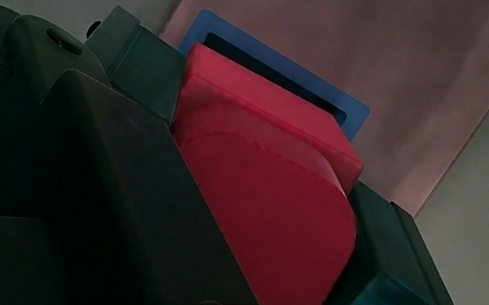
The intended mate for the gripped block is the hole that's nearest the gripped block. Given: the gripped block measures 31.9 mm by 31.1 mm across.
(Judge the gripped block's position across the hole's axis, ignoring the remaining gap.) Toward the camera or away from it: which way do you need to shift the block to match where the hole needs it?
Toward
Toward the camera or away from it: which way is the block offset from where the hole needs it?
Away
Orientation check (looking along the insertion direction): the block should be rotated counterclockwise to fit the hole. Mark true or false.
False
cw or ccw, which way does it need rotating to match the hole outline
cw
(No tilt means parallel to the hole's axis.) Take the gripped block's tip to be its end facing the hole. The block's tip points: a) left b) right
a
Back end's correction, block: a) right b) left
b
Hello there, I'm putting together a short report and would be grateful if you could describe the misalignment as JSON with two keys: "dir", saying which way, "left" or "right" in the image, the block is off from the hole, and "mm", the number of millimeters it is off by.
{"dir": "left", "mm": 1.4}
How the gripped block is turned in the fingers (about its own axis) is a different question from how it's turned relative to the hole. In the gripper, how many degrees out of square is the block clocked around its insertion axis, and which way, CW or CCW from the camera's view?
7.5° CCW
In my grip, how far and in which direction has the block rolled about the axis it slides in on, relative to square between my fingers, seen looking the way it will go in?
7.5° counterclockwise
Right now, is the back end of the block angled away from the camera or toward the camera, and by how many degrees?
Toward the camera, 5.8 degrees
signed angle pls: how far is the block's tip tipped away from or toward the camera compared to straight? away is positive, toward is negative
+5.8°
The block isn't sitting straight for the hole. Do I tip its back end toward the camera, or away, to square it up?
Away
